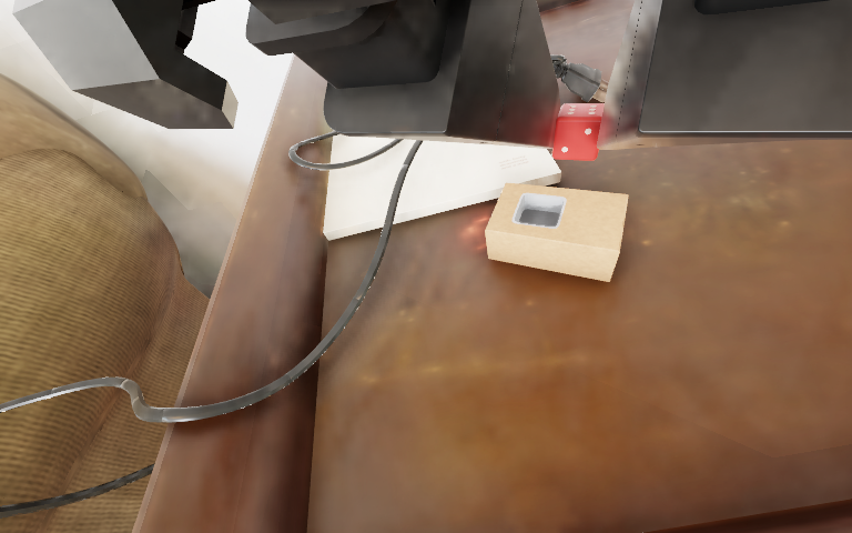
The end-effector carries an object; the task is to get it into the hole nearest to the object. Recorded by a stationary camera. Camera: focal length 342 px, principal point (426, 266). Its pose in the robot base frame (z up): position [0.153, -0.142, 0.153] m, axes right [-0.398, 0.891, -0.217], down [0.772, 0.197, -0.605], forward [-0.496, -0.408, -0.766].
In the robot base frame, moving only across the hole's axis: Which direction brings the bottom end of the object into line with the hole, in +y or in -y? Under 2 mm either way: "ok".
-y
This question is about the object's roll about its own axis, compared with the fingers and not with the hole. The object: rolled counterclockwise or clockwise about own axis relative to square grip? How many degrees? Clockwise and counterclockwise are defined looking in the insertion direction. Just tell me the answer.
Counterclockwise, 2 degrees
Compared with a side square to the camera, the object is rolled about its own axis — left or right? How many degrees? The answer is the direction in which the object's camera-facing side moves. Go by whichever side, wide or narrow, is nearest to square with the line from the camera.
Left, 2 degrees
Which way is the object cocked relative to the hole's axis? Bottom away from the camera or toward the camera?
Toward
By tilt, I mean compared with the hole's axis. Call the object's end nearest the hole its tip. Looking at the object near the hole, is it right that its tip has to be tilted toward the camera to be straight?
No
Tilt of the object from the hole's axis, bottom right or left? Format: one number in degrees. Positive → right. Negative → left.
-2
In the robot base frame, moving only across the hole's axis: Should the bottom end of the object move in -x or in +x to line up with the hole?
+x
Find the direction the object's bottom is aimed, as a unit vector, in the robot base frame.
[0.19, 0.00, -0.98]
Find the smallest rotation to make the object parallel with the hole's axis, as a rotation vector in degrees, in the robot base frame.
[0, 11, 0]
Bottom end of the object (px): (575, 152)
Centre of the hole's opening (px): (539, 209)
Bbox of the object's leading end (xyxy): [550, 143, 599, 162]
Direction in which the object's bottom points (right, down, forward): [0.14, 0.74, 0.66]
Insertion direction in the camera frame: [0.22, 0.60, 0.77]
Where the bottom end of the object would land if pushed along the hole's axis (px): (568, 205)
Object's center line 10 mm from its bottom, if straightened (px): (579, 125)
